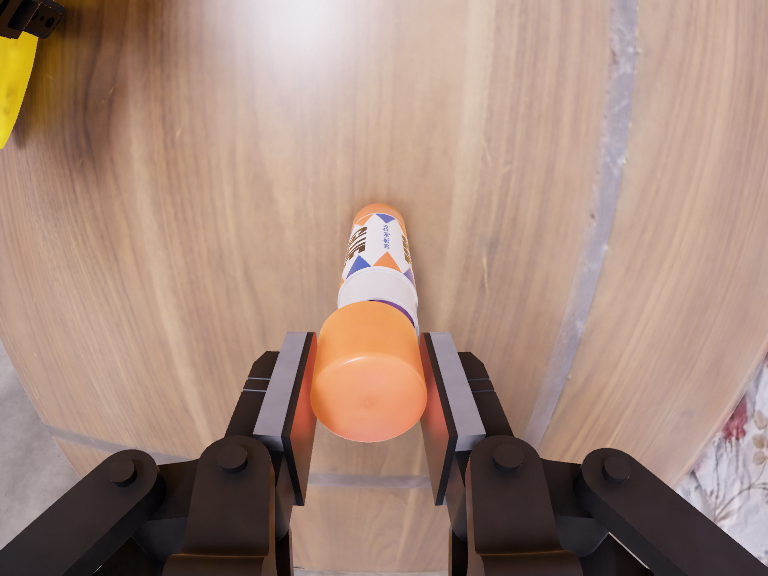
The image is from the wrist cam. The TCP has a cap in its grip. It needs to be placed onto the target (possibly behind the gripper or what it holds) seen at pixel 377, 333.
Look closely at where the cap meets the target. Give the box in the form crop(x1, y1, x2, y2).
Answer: crop(280, 260, 480, 460)
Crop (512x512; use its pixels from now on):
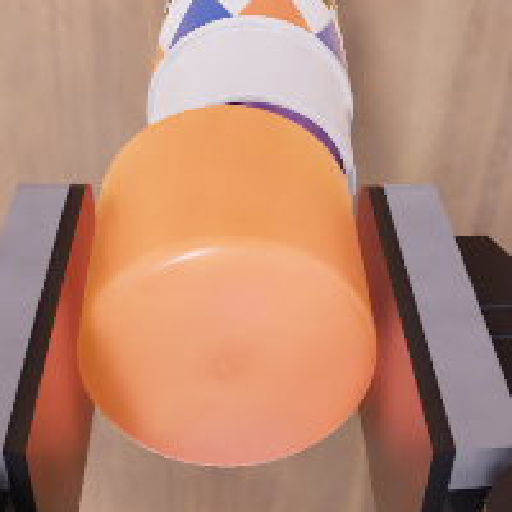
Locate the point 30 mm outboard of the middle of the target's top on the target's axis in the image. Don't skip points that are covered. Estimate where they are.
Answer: [246, 371]
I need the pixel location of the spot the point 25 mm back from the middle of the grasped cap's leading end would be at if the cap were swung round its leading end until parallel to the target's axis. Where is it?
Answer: [217, 385]
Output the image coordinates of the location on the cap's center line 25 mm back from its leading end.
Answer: [227, 370]
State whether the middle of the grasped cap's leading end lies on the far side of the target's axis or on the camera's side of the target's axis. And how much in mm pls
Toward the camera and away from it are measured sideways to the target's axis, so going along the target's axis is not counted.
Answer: Camera's side, 2 mm
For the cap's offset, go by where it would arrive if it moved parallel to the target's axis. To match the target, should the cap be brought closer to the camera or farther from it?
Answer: Farther
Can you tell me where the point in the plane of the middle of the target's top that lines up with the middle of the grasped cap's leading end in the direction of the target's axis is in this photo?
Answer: [226, 172]
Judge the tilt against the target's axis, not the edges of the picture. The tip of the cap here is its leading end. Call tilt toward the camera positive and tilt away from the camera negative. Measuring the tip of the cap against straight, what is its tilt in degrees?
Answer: -4°
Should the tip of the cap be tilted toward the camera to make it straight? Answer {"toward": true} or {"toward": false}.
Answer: {"toward": true}
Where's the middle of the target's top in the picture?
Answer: [248, 188]
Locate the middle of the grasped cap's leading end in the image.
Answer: [224, 218]
